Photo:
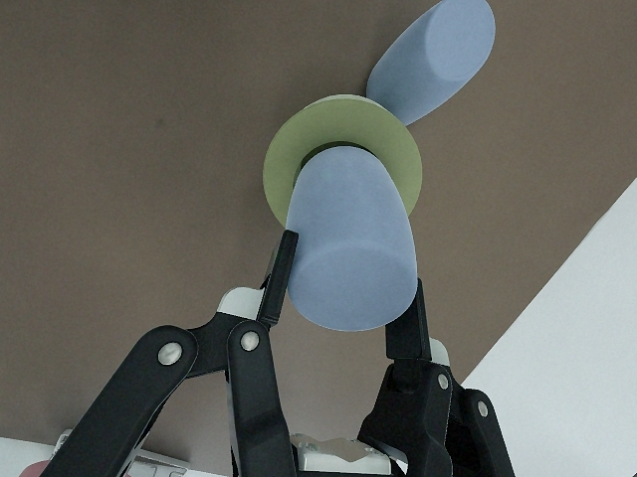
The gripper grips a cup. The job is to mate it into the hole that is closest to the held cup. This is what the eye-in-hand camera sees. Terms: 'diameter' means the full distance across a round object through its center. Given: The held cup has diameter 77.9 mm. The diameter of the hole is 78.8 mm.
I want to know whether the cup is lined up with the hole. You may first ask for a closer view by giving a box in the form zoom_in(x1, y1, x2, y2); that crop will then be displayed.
zoom_in(200, 80, 440, 320)
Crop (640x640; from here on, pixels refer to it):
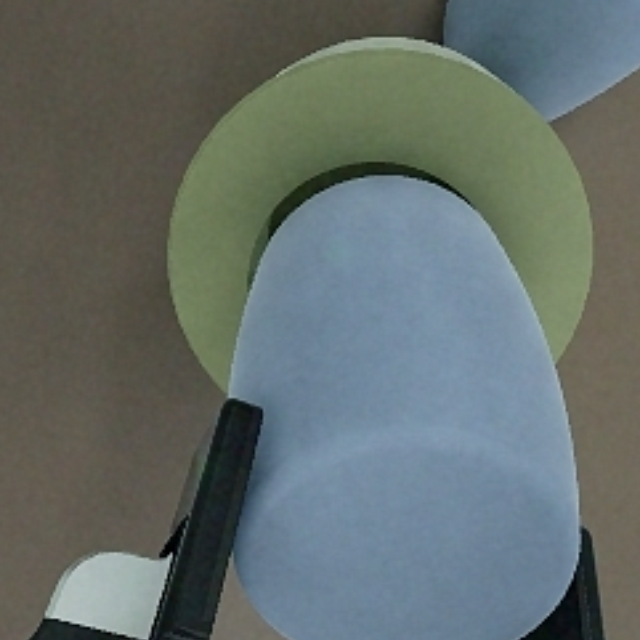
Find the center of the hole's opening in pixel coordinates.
x=370, y=295
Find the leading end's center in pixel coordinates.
x=379, y=310
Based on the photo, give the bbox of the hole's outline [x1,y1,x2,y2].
[247, 162, 500, 398]
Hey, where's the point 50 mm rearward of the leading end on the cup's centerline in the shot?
x=386, y=392
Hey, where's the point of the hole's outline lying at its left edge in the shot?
x=248, y=290
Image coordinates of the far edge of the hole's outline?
x=364, y=398
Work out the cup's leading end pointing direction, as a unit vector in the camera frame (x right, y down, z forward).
[0.06, -0.55, 0.84]
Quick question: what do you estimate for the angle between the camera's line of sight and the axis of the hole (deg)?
24 degrees
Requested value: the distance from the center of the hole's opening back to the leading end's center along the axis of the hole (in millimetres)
7.0 mm
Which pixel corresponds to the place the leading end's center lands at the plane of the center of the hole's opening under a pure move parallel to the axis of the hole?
x=379, y=301
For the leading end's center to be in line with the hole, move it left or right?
Left
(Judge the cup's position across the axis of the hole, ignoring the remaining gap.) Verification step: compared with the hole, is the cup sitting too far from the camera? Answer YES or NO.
YES
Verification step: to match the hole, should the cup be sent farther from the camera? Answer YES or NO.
NO
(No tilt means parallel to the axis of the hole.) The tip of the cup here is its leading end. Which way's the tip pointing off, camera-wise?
Away from the camera.
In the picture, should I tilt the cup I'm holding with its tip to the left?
No
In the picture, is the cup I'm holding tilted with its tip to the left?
Yes
